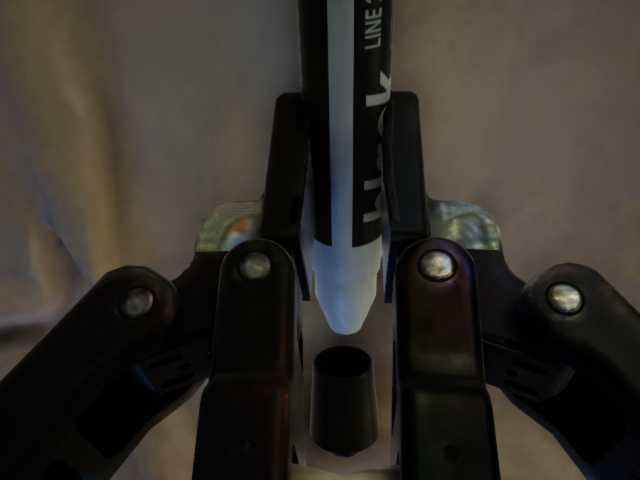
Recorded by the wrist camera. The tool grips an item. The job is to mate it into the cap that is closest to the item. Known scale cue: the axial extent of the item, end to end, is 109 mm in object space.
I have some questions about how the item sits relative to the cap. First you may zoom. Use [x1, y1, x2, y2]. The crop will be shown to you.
[180, 140, 520, 480]
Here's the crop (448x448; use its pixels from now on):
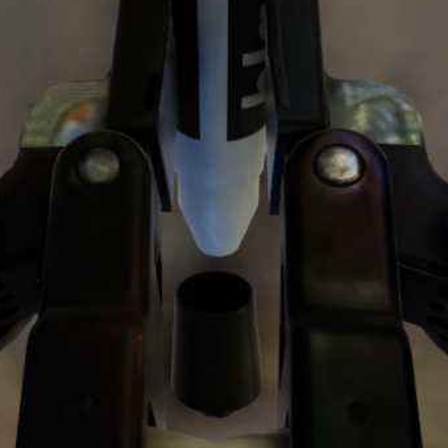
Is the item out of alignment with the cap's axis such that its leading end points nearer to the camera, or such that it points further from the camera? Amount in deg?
further, 10 degrees
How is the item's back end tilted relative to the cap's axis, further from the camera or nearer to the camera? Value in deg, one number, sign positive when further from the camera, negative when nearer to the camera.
-10
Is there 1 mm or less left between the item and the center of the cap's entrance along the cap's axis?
no
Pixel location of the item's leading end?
(218, 241)
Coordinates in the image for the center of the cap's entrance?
(214, 292)
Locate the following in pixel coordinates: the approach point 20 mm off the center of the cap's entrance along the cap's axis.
(212, 204)
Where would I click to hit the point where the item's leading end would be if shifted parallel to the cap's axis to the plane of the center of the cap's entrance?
(219, 310)
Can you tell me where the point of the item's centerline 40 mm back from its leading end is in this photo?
(218, 53)
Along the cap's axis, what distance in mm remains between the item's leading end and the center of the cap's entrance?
16 mm
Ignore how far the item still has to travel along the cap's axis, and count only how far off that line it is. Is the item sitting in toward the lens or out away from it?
in
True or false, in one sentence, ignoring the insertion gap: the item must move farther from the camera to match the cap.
True, it must move farther from the camera.
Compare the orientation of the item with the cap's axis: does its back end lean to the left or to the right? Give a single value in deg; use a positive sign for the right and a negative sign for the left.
1
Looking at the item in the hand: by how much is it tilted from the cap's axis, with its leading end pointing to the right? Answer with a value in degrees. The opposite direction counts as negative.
-1
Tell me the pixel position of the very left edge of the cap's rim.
(178, 292)
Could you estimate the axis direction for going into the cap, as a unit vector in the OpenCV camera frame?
[0.04, 0.91, 0.40]
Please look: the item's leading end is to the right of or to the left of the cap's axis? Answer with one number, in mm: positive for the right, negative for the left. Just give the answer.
1
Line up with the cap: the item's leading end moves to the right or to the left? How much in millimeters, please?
left, 1 mm
